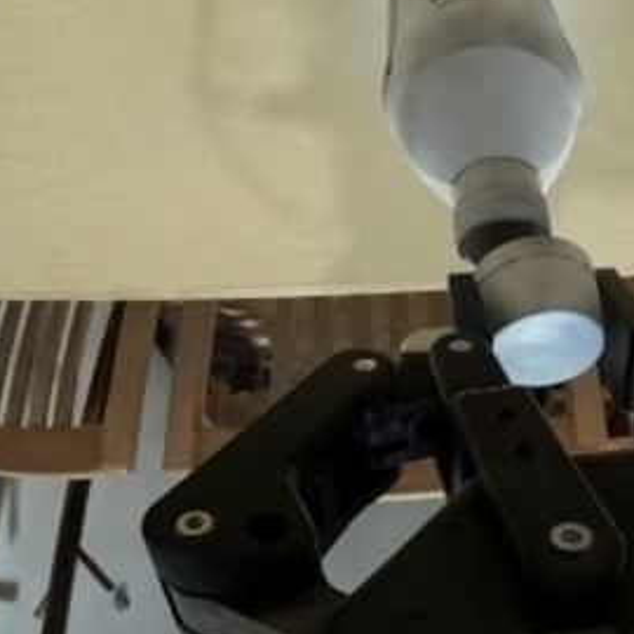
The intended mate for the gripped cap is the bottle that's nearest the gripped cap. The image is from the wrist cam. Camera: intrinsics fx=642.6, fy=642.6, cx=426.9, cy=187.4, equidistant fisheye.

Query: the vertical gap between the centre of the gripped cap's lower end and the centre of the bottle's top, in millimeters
10.7

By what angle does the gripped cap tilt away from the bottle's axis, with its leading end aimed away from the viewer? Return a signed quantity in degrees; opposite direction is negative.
8

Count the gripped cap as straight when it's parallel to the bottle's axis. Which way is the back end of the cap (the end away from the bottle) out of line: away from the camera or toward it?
Toward it

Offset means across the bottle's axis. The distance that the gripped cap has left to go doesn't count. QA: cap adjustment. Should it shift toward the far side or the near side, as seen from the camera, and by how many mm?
Near side, 3.1 mm

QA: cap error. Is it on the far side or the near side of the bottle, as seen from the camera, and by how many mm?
Far side, 3.1 mm

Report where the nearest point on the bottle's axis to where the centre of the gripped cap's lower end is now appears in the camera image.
[508, 278]

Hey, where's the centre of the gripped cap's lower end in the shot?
[532, 282]

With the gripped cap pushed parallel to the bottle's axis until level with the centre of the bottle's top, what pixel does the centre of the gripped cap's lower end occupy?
[527, 250]

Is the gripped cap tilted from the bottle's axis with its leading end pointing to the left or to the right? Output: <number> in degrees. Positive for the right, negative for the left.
-2

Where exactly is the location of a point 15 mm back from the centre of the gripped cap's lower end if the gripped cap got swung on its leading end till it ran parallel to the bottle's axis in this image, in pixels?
[539, 331]

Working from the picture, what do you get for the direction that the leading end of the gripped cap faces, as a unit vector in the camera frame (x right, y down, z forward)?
[-0.02, -0.60, 0.80]

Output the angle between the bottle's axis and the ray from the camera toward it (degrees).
51

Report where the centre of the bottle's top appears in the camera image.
[504, 246]
